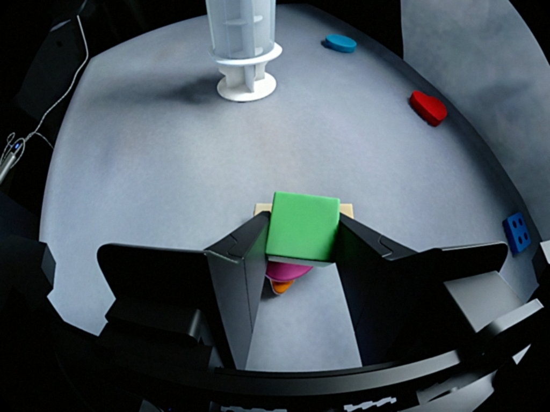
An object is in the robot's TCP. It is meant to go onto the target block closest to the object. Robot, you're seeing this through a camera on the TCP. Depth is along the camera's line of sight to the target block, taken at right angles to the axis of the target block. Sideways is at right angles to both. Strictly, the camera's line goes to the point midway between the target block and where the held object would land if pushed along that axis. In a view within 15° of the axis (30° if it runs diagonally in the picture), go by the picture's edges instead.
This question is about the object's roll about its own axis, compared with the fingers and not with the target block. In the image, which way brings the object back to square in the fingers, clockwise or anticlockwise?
anticlockwise
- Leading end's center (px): (299, 237)
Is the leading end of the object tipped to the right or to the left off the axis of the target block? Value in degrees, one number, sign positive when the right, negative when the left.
0.3
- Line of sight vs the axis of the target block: 24.2°
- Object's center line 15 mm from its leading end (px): (301, 231)
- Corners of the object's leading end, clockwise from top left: (275, 208), (329, 215), (324, 267), (267, 260)
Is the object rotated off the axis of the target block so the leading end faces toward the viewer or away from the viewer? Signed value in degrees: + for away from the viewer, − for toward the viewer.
7.8
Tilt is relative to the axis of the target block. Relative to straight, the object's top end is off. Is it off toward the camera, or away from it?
toward
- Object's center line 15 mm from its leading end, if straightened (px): (303, 227)
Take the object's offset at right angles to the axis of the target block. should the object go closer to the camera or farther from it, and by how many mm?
farther from the camera, 11.7 mm
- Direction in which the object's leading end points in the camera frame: [0.04, 0.33, 0.94]
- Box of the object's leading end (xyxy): [267, 208, 329, 267]
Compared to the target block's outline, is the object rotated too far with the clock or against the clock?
with
